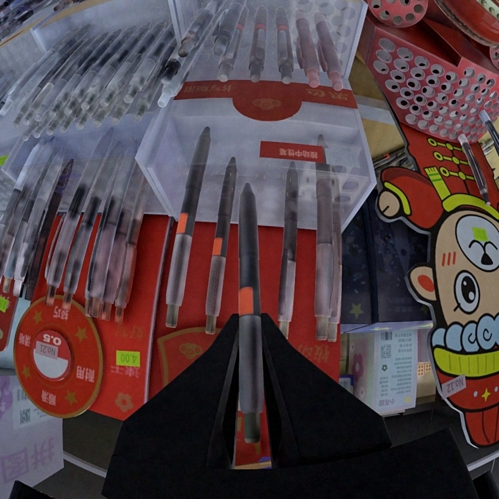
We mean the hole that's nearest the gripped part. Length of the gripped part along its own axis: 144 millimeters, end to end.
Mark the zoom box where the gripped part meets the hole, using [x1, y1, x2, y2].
[200, 130, 300, 230]
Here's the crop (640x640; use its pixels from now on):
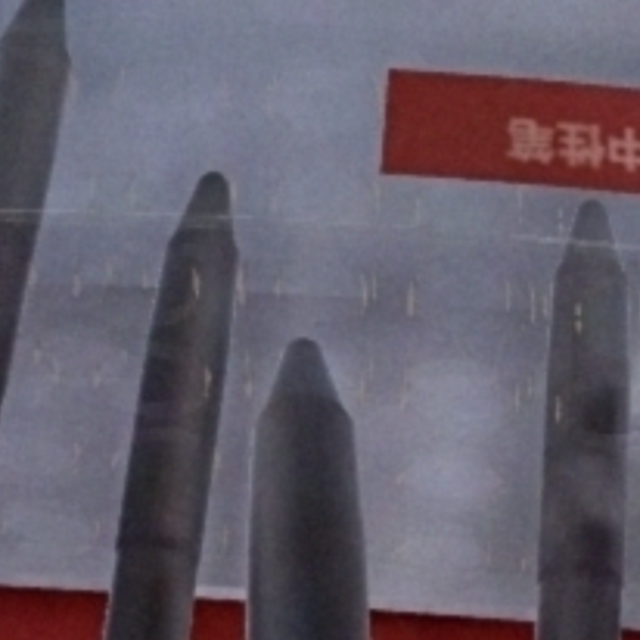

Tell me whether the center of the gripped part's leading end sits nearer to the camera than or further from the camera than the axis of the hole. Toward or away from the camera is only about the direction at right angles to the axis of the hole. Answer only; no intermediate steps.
further

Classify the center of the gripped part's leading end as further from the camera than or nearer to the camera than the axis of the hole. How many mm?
further, 2.4 mm

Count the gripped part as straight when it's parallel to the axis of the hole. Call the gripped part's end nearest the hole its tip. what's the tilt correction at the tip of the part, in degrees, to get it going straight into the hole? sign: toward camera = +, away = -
+14°

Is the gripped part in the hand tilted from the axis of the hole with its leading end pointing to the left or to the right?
left

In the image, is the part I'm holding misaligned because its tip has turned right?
No

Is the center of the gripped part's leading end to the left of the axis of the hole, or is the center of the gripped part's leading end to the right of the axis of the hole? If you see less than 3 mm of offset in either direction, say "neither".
neither
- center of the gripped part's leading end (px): (302, 345)
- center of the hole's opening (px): (302, 300)
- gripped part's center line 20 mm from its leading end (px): (305, 483)
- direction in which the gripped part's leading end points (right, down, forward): [-0.02, -0.81, 0.58]
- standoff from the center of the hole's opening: 4.0 mm
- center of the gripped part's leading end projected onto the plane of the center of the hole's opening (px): (305, 314)
